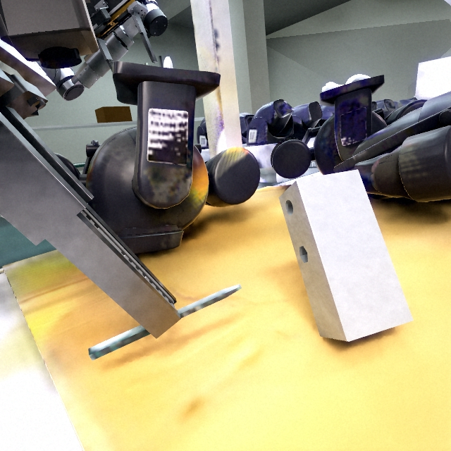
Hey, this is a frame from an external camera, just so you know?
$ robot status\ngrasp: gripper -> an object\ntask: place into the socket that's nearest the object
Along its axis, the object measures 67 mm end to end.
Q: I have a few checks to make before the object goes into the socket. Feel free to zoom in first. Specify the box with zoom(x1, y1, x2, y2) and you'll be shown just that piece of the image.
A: zoom(170, 180, 350, 360)
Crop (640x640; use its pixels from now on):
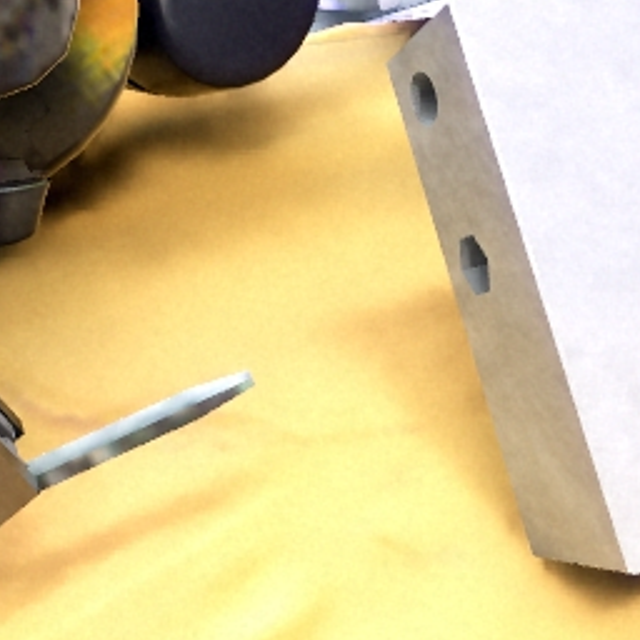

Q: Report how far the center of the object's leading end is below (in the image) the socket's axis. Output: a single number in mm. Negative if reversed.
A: 7.2

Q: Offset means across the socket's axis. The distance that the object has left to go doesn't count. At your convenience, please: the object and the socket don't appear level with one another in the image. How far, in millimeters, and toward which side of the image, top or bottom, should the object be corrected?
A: Toward the top, 7.2 mm

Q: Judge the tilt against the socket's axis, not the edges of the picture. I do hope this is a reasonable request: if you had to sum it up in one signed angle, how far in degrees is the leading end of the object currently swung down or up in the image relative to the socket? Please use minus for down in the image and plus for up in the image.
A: +11°

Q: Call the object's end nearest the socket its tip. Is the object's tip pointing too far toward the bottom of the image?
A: No

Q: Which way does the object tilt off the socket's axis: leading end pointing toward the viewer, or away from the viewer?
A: toward

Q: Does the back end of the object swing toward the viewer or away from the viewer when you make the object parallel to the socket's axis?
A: toward
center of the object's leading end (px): (251, 377)
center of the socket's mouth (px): (474, 265)
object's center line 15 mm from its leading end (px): (140, 428)
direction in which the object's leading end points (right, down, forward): [0.91, -0.38, 0.16]
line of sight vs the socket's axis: 63 degrees
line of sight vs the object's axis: 83 degrees

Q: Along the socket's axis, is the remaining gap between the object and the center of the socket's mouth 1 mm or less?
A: no
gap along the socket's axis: 32.7 mm
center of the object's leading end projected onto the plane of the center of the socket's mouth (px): (484, 319)
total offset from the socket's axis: 7.4 mm
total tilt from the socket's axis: 12 degrees
